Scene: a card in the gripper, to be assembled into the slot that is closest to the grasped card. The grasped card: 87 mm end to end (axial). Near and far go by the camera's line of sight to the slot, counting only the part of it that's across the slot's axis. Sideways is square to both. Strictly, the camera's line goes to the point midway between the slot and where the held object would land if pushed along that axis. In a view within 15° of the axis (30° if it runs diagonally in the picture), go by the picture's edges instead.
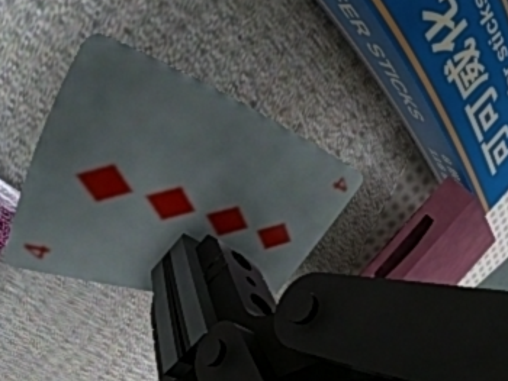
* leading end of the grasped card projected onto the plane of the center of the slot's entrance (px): (363, 270)
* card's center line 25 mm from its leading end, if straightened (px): (263, 224)
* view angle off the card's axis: 43 deg
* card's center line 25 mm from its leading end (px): (255, 227)

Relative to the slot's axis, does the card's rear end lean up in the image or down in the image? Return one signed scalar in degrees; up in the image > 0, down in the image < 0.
-4

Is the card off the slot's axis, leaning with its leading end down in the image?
no
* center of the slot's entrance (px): (379, 276)

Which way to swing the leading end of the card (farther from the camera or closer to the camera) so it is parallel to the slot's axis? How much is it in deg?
6 deg farther

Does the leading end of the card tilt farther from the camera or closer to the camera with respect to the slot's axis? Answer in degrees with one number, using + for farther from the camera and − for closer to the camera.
-6

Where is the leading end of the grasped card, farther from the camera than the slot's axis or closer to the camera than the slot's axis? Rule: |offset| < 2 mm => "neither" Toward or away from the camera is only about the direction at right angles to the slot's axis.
farther
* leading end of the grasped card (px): (312, 247)
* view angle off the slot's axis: 26 deg
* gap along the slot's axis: 38 mm
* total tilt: 7 deg
